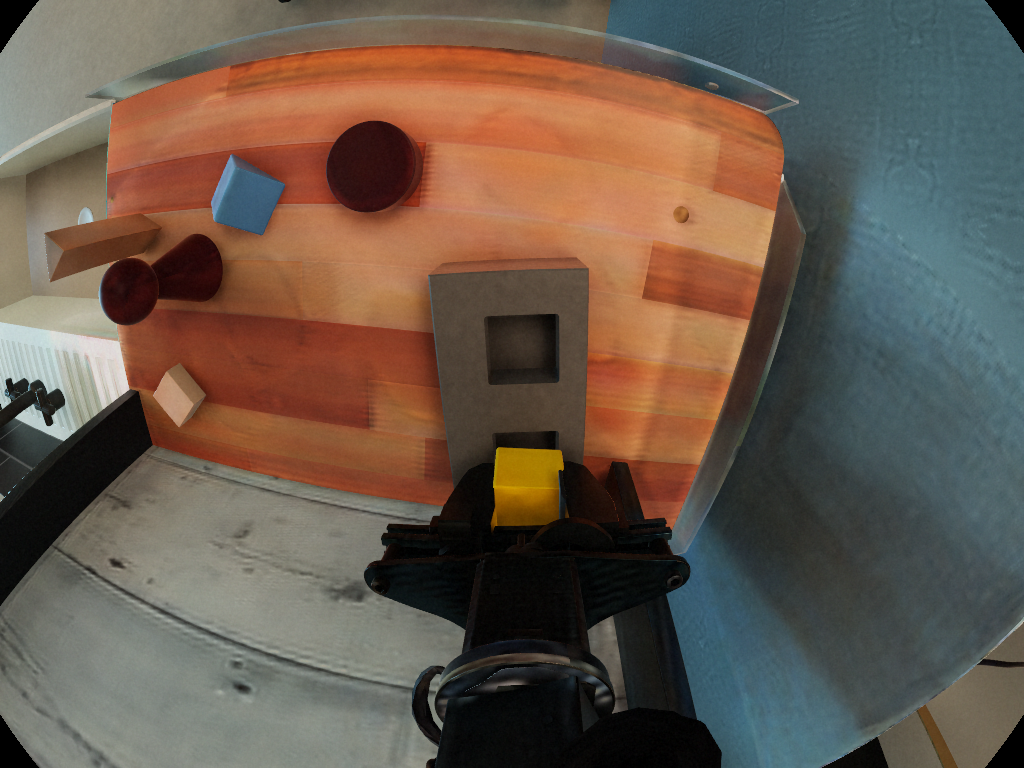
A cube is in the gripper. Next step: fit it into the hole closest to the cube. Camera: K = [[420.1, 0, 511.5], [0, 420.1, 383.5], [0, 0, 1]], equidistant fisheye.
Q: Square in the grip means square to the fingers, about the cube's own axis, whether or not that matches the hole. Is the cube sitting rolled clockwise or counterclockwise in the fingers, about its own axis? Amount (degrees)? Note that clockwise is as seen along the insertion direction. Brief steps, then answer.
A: Across its leading end, its midline runs from [495, 472] to [558, 474]
Square in the fingers, that would run from [495, 474] to [558, 472]
So it's rolled about 5° clockwise
Answer: Clockwise, 5°
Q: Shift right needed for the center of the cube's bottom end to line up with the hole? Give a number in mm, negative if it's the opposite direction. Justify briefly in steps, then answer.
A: Leading end at [527, 473], hole at [526, 459]
Gap along the axis ≈ 5.0 mm
Pushed straight in, it lands at [527, 467]
Its miss has a component of 0.4 px right
Scale that way ≈ 2.19 px/mm
Offset = 0.4 / 2.19 = 0.2 mm
Answer: -0.2
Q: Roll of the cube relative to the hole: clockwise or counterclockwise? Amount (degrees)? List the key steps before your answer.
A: Across its leading end, its midline runs from [495, 472] to [558, 474]
Matched to the hole, that would run from [495, 474] to [558, 472]
So it's rolled about 5° clockwise
Answer: Clockwise, 5°
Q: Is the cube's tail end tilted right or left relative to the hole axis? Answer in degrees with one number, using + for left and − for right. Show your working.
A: Leading end at [527, 473]
20 mm back along its center line: [527, 502]
If it were straight, that would be at [528, 502]
The difference has a component of 0.4 px left
At about 2.44 px/mm, that's 0.4 / 2.44 = 0.2 mm
Its tail end leans asin(0.2 / 20) = 1° that way, so its leading end points right
Answer: 1
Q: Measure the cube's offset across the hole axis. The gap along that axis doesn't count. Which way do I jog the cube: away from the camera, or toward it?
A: toward
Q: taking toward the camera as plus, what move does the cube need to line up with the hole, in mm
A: +4.4 mm
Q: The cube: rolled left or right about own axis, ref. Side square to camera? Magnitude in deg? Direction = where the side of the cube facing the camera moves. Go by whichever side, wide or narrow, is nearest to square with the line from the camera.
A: Right, 5°
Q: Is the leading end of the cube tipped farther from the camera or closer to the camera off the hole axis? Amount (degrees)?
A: 0°
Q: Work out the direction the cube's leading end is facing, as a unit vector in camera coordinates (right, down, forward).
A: [0.02, -0.42, 0.91]
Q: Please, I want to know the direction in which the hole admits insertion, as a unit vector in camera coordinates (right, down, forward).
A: [0.01, -0.41, 0.91]
